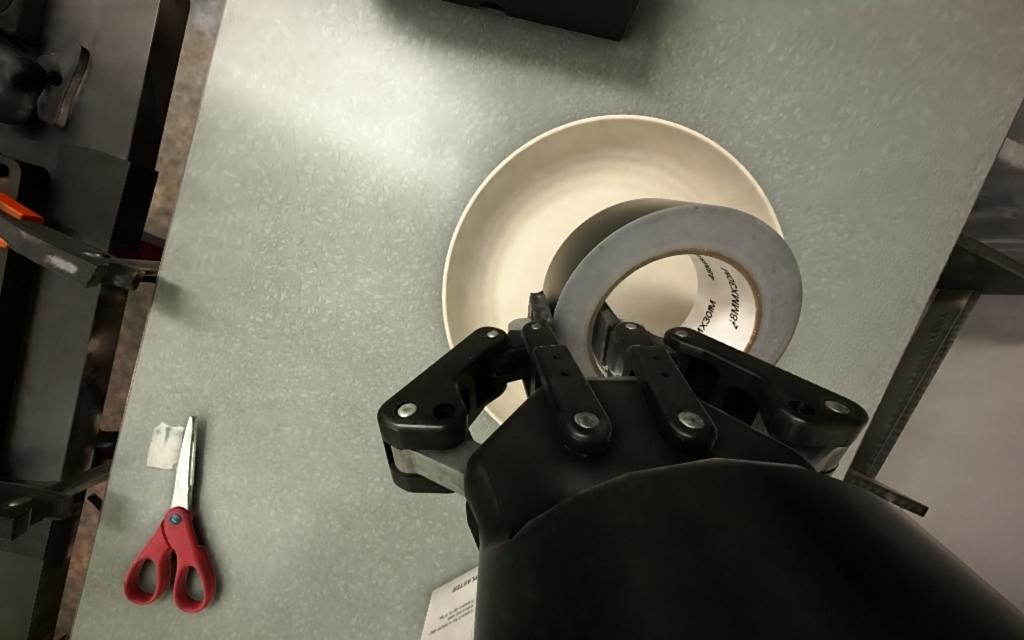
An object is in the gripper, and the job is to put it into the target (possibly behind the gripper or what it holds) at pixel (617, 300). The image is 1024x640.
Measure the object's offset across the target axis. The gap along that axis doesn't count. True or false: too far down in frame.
False
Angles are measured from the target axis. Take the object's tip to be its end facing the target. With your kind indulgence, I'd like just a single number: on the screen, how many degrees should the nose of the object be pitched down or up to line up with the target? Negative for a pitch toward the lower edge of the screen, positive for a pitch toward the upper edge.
-18°
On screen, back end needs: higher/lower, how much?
Higher, 18°
